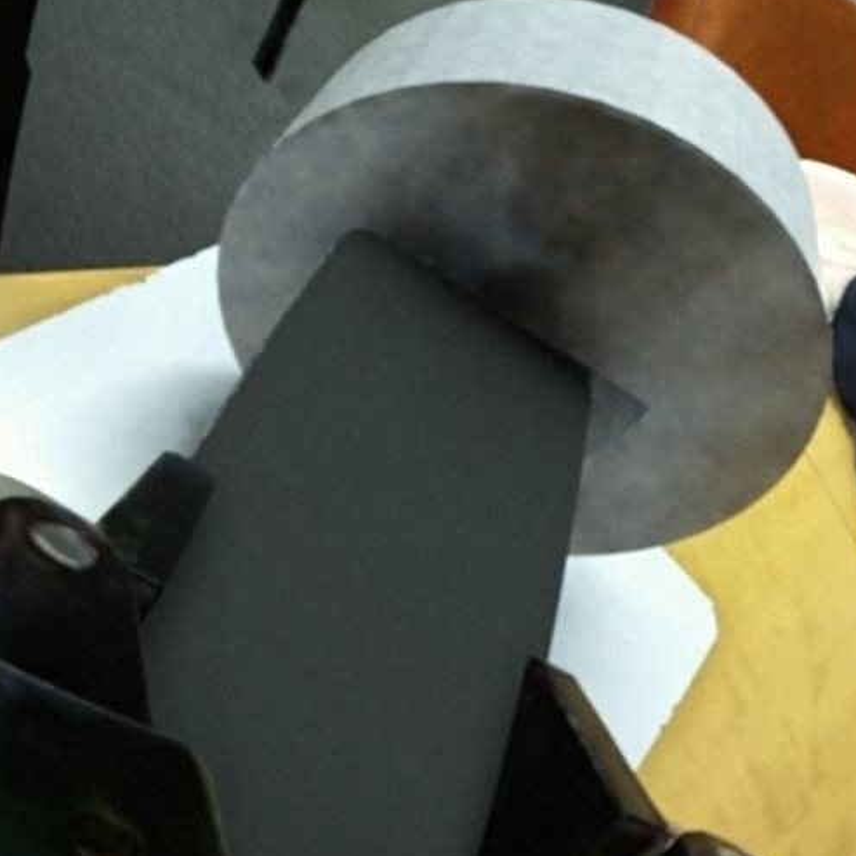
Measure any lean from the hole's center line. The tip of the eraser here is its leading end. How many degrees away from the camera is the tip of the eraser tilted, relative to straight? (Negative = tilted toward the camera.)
6.6°
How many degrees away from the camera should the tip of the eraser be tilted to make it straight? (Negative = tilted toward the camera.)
-6.6°
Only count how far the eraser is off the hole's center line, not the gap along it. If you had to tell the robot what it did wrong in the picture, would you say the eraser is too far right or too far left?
I'd say it's too far left.
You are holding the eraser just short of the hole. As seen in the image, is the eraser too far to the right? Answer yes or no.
No
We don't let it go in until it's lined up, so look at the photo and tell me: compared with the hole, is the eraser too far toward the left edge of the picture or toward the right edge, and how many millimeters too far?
Toward the left edge, 13.8 mm
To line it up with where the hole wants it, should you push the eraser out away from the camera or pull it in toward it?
Push out
